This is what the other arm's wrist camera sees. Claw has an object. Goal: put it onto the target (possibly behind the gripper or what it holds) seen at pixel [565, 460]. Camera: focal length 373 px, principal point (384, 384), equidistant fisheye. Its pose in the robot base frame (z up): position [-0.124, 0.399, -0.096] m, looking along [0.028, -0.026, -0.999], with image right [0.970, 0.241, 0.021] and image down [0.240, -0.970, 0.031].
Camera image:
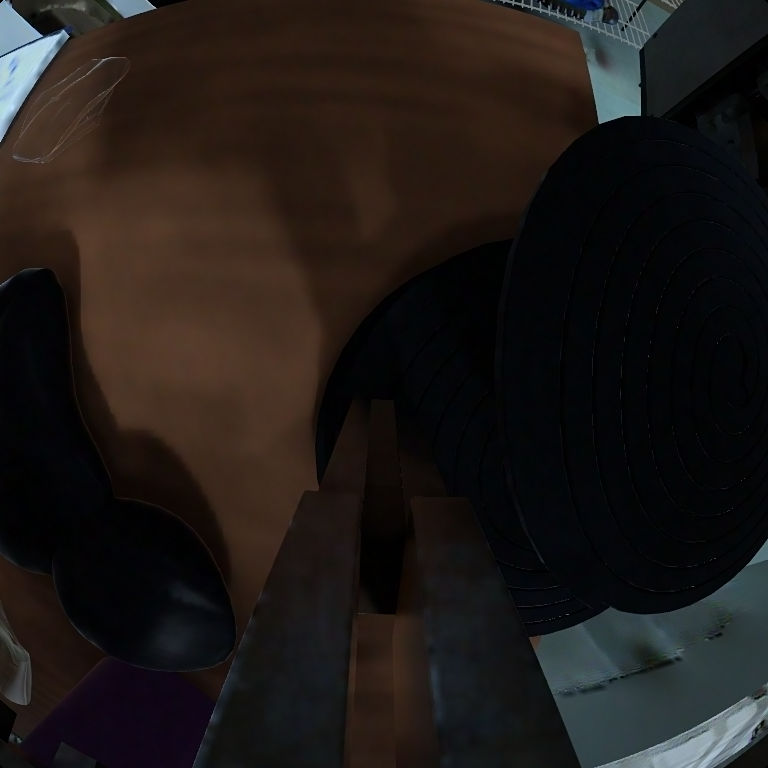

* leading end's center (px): (723, 371)
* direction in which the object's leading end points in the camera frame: [-0.04, -0.06, 1.00]
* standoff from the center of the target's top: 28.2 mm
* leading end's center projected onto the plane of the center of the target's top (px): (650, 370)
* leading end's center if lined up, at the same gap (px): (629, 490)

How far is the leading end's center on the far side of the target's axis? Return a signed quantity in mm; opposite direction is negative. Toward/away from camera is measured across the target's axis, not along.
24.7

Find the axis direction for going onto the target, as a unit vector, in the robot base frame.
[0.00, 0.00, -1.00]

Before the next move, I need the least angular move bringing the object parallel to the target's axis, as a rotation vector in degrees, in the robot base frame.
[-1, -1, 0]

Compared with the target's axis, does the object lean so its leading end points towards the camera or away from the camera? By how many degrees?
1° towards

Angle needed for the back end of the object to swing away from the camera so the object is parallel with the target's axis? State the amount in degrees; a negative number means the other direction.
-1

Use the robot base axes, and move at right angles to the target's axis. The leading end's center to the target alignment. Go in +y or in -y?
-y

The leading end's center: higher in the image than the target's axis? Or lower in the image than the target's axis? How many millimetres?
28.2 mm higher

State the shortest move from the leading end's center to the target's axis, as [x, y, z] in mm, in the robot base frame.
[-22.5, -30.0, 0.0]

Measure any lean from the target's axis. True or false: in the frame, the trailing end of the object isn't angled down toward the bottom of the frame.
False

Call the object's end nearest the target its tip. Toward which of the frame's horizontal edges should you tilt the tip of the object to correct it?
Toward the bottom edge
